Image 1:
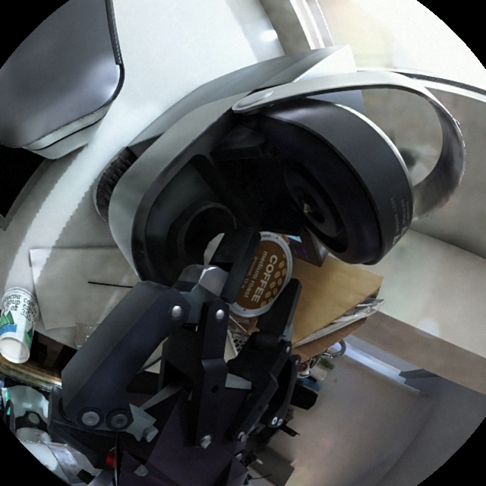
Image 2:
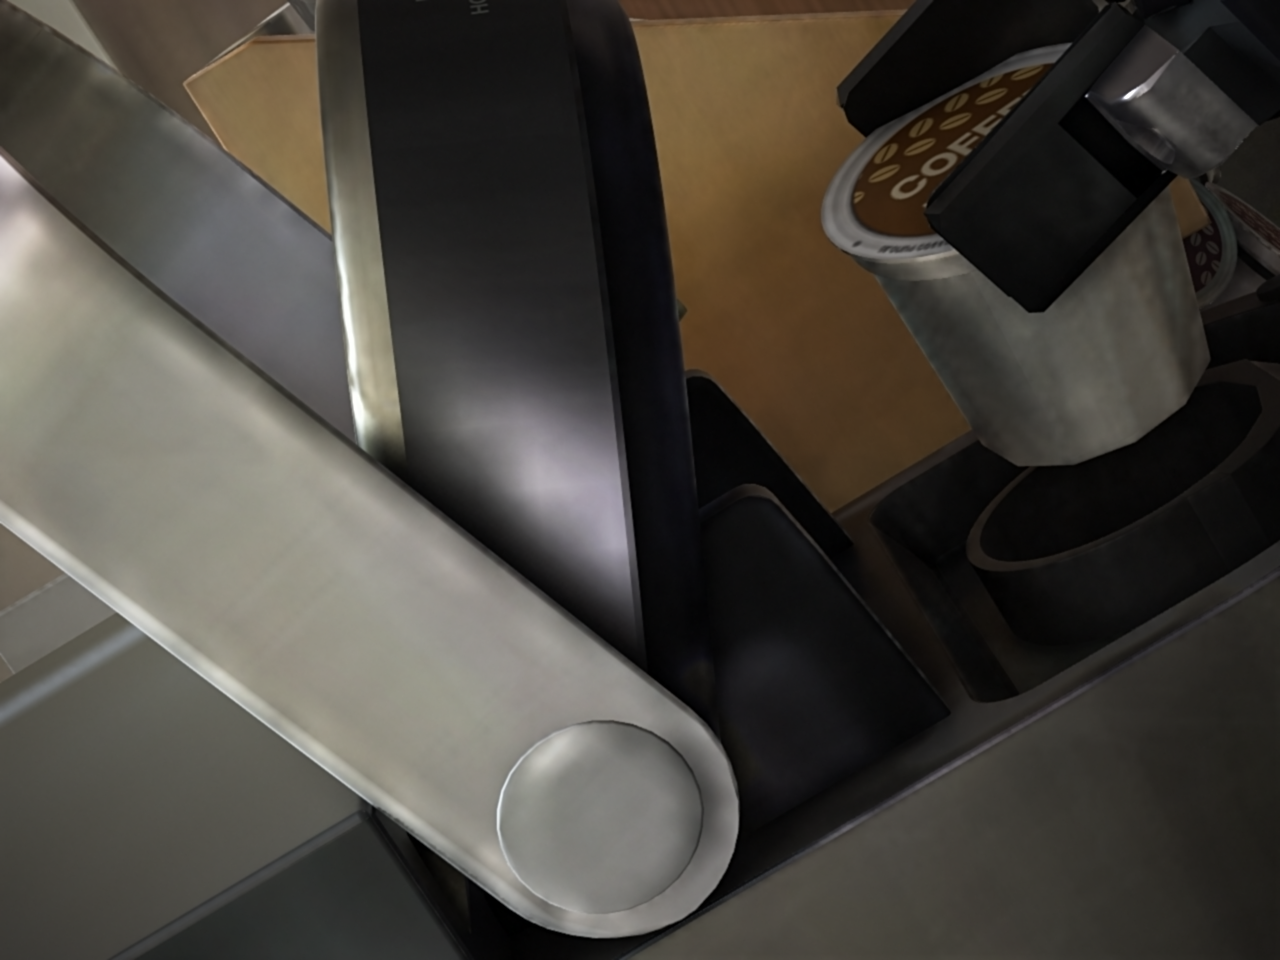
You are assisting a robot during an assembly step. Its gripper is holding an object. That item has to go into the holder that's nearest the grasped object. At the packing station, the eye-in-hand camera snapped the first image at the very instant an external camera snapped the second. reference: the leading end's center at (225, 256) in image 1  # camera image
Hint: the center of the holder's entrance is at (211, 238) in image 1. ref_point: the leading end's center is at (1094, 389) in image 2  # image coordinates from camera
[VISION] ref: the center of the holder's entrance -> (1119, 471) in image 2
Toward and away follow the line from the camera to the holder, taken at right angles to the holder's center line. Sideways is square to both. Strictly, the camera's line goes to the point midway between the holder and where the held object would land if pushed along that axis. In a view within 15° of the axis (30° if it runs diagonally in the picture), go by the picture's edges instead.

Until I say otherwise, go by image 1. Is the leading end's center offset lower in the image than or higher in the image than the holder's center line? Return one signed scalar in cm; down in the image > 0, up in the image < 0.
0.73
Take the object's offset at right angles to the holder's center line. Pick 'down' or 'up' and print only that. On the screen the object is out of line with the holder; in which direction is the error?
down
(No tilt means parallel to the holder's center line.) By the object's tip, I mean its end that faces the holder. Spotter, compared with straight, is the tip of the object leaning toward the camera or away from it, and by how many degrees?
Away from the camera, 15.1°
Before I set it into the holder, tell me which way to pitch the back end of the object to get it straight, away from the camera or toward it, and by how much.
Away from the camera by 15.1°
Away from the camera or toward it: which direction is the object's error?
Away from the camera.
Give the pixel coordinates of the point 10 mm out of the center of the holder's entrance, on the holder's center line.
(219, 242)
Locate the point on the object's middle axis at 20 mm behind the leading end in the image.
(239, 264)
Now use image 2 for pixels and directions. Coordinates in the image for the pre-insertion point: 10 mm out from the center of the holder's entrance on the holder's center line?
(1087, 414)
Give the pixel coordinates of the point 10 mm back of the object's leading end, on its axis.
(1071, 337)
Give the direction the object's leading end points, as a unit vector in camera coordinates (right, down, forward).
[0.44, 0.76, 0.49]
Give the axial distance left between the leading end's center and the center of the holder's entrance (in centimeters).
0.78
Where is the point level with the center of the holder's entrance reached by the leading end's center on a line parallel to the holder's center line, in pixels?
(1118, 432)
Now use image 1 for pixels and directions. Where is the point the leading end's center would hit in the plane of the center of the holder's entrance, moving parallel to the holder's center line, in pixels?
(219, 253)
